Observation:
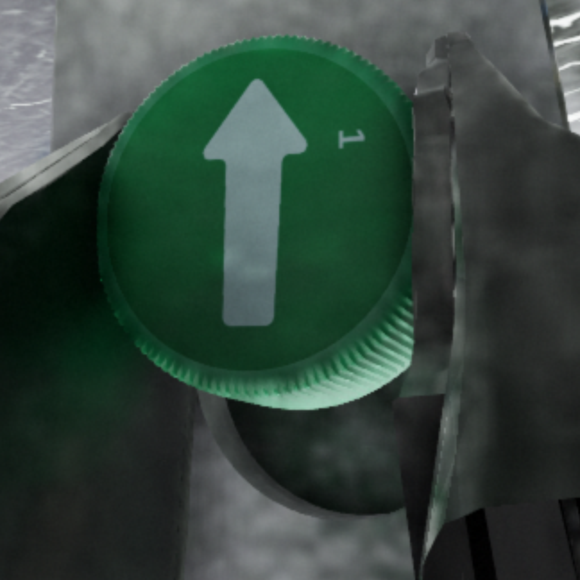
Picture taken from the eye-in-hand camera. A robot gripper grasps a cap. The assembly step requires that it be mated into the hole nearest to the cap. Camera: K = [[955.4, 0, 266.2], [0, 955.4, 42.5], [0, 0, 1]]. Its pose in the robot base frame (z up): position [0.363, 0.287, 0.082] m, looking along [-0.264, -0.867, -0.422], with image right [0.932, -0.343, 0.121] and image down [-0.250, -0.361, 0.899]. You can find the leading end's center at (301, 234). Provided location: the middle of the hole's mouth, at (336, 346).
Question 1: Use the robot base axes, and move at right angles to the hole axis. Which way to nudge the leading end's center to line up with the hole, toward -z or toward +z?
+z
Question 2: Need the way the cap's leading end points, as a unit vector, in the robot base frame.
[-0.01, -1.00, 0.03]
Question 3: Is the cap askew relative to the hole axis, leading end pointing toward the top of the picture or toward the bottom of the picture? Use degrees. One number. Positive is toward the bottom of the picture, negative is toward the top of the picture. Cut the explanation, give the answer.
2
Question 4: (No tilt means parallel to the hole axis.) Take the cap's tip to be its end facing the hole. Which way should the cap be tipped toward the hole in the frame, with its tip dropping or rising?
rising
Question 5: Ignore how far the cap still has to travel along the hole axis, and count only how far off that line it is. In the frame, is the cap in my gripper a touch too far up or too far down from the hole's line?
up
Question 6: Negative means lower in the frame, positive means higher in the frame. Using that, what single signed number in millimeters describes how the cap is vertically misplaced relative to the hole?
+8 mm
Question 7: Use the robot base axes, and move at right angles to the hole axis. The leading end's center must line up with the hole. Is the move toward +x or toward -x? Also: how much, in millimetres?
3 mm -x
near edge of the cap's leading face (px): (455, 299)
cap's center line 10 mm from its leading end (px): (264, 208)
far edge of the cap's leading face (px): (169, 178)
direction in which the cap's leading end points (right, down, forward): [0.33, 0.39, 0.86]
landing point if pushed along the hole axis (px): (352, 264)
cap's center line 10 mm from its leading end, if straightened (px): (263, 211)
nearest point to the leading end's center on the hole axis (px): (281, 329)
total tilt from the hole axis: 2 degrees
